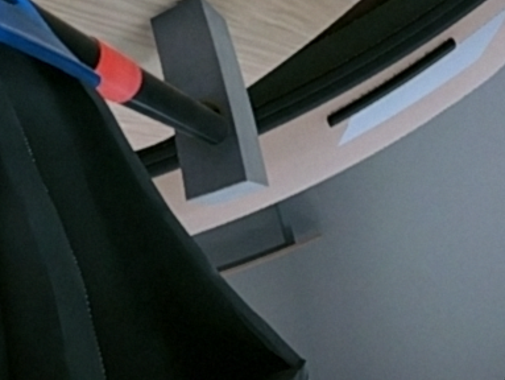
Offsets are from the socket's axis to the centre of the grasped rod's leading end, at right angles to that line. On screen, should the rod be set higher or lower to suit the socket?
higher

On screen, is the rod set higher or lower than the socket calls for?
lower

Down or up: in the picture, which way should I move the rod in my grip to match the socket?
up

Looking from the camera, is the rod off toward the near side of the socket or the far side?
Near side

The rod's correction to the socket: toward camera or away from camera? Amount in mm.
Away from camera, 9.0 mm.

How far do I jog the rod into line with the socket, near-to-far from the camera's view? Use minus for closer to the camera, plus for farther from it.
+9.0 mm
